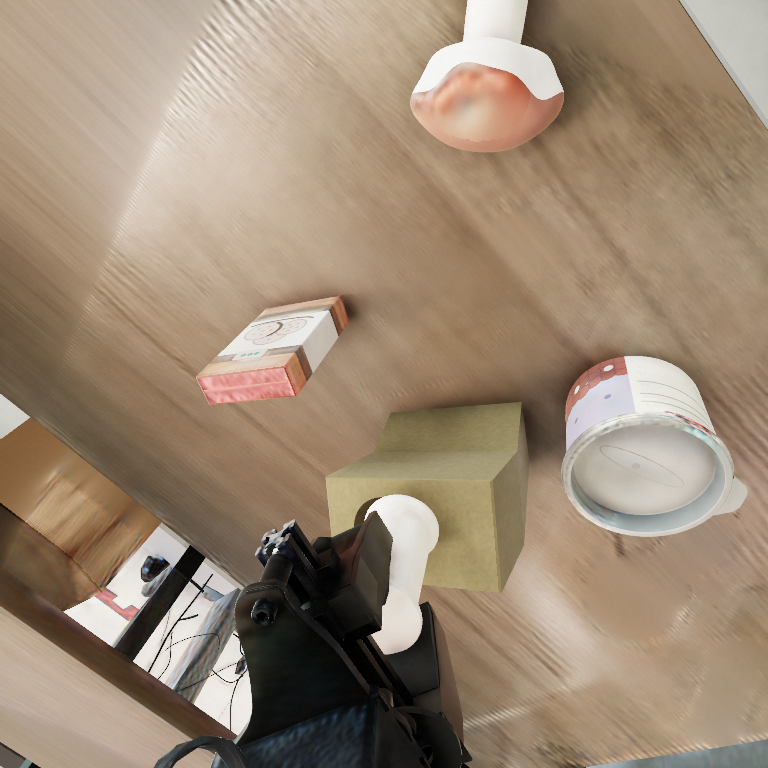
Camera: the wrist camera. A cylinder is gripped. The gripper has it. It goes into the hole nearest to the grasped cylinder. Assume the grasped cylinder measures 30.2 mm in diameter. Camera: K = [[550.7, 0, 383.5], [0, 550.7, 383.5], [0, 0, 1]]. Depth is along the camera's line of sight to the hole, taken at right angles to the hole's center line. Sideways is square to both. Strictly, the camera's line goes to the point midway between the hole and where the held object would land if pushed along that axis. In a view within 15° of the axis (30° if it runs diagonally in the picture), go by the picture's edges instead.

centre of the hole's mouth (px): (385, 532)
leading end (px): (401, 526)
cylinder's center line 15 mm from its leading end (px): (394, 550)
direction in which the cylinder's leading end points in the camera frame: [0.20, -0.36, 0.91]
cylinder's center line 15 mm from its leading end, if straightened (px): (386, 540)
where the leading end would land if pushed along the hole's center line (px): (412, 517)
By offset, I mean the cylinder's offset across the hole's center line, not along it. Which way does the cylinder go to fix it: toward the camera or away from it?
Away from the camera, 15 mm.
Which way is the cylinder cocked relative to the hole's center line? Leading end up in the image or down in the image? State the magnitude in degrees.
18° up
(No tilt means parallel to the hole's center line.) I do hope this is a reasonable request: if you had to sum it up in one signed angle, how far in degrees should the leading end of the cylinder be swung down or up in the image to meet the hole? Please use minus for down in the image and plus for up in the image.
-18°
